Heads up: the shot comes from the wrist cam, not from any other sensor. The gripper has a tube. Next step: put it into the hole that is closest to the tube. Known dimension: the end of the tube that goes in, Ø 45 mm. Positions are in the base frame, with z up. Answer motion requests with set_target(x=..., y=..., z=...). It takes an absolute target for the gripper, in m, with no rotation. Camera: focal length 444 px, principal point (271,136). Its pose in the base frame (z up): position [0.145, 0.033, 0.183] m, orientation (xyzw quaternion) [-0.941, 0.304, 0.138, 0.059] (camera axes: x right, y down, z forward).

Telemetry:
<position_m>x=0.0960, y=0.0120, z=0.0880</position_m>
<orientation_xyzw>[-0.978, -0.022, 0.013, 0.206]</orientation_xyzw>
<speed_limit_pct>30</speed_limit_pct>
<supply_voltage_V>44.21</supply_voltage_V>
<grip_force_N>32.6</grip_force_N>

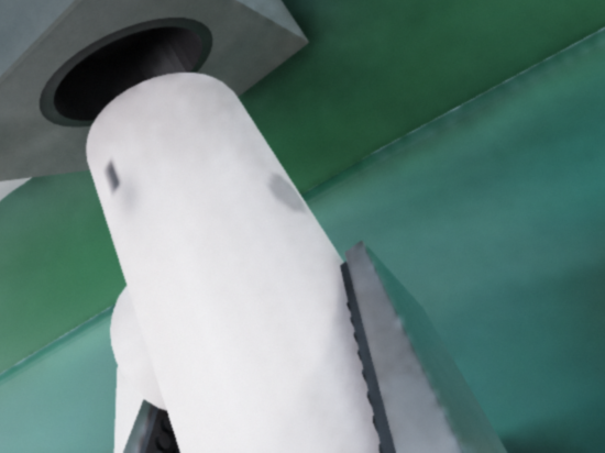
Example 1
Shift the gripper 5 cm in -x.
set_target(x=0.0460, y=0.0120, z=0.0880)
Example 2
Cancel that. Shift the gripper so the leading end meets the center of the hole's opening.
set_target(x=0.0965, y=0.0306, z=0.0888)
